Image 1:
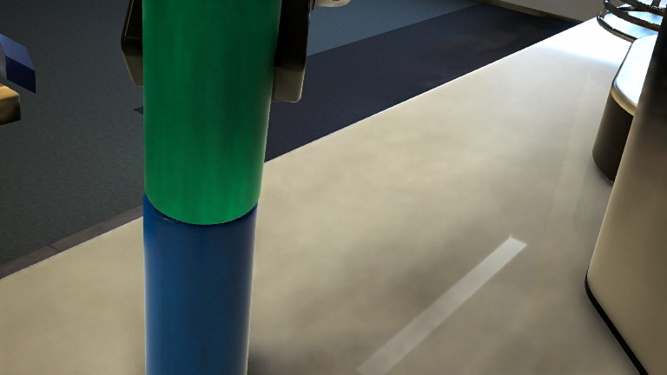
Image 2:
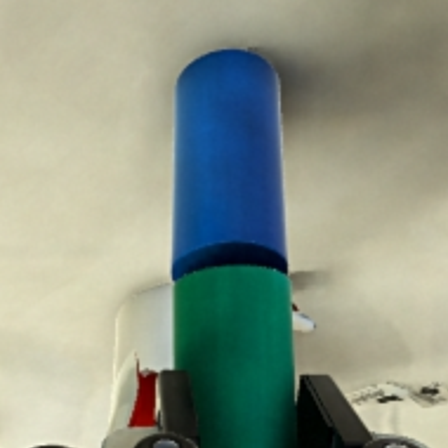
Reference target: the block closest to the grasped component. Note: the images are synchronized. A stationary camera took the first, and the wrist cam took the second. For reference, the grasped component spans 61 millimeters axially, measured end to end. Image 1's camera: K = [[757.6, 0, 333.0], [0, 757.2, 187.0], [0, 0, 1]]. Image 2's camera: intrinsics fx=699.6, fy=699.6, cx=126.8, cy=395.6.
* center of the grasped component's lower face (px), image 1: [203, 187]
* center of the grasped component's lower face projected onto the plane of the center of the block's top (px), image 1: [203, 197]
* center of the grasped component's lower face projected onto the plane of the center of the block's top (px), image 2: [230, 275]
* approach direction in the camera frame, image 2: [0.04, -0.93, 0.36]

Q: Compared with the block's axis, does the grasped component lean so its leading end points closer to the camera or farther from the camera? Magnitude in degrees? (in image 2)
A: 11° closer

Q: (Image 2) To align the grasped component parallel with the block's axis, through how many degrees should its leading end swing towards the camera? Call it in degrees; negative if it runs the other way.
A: -11
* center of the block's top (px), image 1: [201, 196]
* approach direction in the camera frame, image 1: [-0.10, 0.88, 0.46]
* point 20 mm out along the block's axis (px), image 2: [230, 346]
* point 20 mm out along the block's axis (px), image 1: [203, 126]

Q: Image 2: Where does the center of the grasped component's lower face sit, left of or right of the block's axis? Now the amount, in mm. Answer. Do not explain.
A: 0.5 mm right
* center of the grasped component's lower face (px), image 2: [231, 285]
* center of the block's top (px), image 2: [229, 274]

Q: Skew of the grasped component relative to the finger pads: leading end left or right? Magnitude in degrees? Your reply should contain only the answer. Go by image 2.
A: 1° left
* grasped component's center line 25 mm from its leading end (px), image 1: [207, 106]

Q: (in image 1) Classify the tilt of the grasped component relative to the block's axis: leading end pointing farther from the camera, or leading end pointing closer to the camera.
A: farther

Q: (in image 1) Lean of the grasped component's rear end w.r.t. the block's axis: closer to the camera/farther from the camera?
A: closer

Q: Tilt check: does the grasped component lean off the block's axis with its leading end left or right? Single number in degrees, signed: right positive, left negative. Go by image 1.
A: -1
